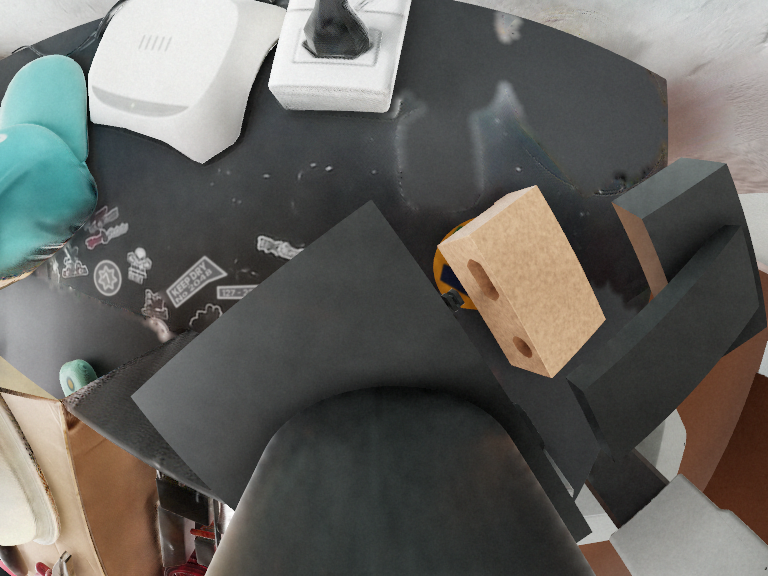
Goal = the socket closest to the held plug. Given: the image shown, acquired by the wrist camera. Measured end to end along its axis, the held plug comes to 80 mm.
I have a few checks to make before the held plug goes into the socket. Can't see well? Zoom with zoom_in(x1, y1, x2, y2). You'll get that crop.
zoom_in(420, 230, 520, 330)
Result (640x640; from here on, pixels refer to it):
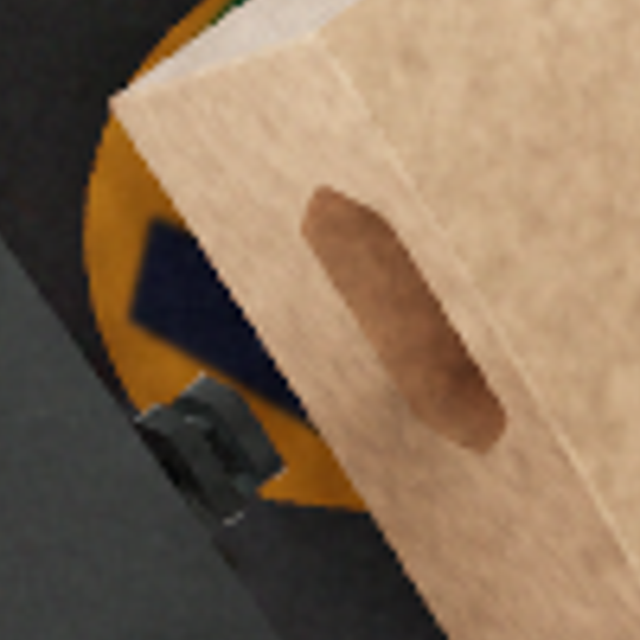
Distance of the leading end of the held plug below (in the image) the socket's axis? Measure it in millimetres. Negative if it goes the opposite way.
-1.7
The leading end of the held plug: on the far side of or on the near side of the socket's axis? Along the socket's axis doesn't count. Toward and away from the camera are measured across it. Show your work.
Leading end at (237, 427), socket at (402, 322)
Gap along the axis ≈ 15.8 mm
Pushed straight in, it lands at (381, 312)
Its miss has a component of 10.1 px to the far side
Scale that way ≈ 5.12 px/mm
Offset = 10.1 / 5.12 = 2.0 mm
So: far side
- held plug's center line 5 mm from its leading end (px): (190, 465)
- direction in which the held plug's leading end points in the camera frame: [0.79, -0.58, 0.20]
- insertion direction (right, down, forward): [0.79, -0.58, 0.19]
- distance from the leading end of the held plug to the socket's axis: 2.6 mm
